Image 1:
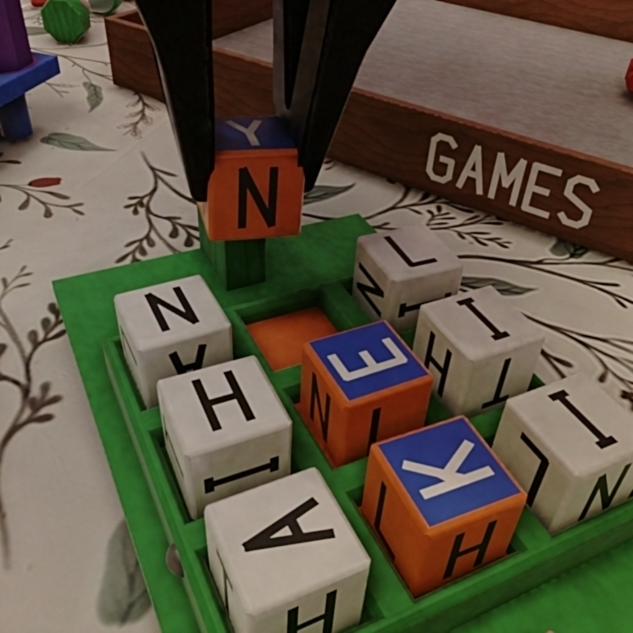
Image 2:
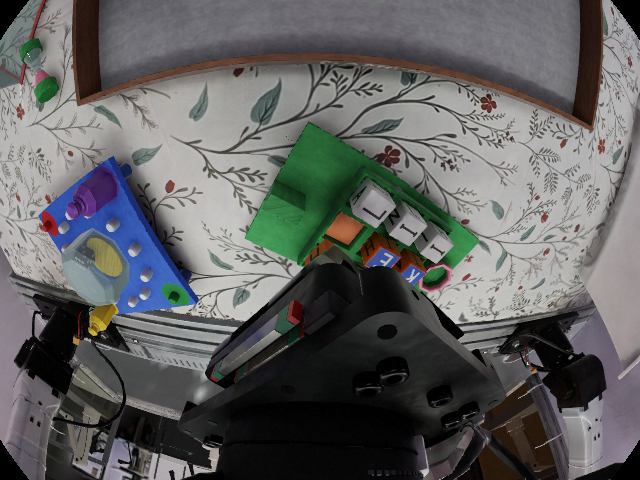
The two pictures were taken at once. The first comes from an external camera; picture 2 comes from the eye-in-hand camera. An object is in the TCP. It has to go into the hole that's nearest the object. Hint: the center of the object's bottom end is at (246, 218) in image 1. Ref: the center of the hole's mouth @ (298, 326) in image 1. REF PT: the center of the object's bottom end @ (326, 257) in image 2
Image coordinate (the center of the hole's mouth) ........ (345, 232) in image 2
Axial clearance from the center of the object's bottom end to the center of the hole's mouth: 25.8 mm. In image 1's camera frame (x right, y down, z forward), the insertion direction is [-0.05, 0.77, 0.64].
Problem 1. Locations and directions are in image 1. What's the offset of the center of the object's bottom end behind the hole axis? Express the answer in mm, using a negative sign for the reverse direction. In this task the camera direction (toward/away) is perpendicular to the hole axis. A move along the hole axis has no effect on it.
6.8
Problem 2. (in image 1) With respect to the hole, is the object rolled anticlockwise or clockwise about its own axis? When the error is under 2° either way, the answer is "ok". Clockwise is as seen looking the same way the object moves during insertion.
Clockwise
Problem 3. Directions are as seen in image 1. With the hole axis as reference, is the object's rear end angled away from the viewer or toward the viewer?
Away
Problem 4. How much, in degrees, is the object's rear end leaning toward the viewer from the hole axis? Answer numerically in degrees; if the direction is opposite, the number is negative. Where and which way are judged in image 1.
-3.4
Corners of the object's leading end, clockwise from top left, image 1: (195, 200), (279, 196), (301, 237), (209, 244)
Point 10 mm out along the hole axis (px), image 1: (299, 293)
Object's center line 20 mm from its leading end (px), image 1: (249, 132)
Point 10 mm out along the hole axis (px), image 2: (346, 240)
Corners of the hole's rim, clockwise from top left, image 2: (340, 211), (368, 227), (349, 250), (321, 237)
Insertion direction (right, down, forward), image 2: [-0.02, -0.56, 0.82]
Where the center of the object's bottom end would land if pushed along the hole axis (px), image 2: (325, 234)
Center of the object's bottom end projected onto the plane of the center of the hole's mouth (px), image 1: (248, 308)
